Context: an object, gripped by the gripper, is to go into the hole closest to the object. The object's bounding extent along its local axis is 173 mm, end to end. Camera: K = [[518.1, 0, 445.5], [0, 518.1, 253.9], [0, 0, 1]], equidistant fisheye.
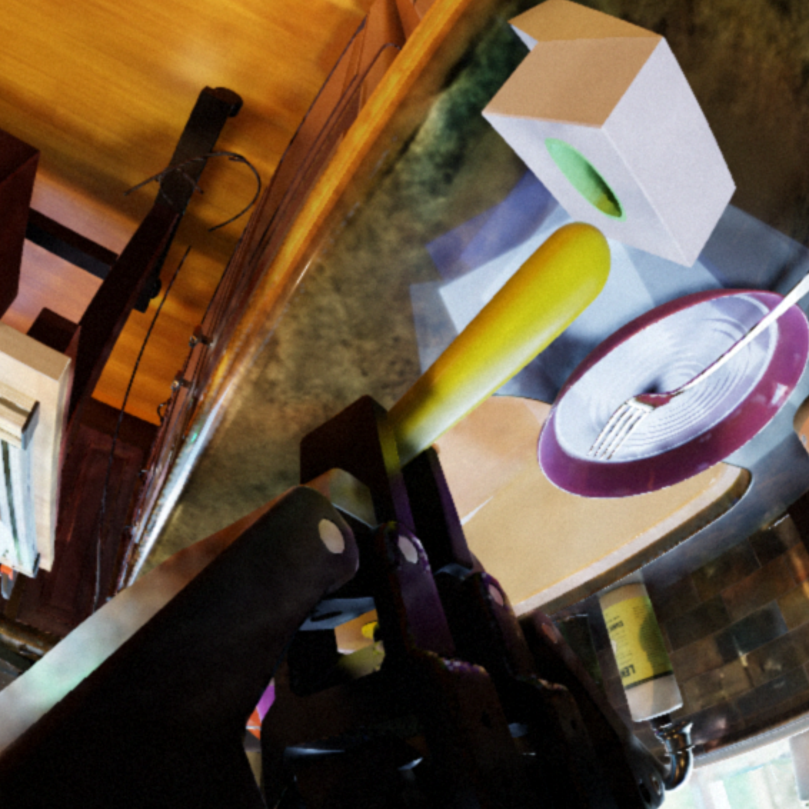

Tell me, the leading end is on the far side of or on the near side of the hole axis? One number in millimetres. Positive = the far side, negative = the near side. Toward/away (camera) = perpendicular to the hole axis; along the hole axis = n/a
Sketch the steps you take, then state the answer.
Leading end at (603, 237), hole at (587, 182)
Gap along the axis ≈ 10.1 mm
Pushed straight in, it lands at (625, 205)
Its miss has a component of 2.8 px to the near side
Scale that way ≈ 1.42 px/mm
Offset = 2.8 / 1.42 = 2.0 mm
So: -2.0
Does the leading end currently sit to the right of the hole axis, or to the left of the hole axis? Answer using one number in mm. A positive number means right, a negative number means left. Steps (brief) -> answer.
Leading end at (603, 237), hole at (587, 182)
Gap along the axis ≈ 10.1 mm
Pushed straight in, it lands at (625, 205)
Its miss has a component of 43.8 px right
Scale that way ≈ 4.01 px/mm
Offset = 43.8 / 4.01 = 10.9 mm
So: 10.9
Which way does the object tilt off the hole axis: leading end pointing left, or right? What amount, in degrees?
Right, 9°
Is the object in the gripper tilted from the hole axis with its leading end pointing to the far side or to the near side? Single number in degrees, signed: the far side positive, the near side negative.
4
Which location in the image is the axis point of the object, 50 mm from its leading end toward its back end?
(454, 386)
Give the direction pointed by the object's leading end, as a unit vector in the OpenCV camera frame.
[0.72, -0.68, 0.13]
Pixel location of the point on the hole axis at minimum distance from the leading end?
(566, 213)
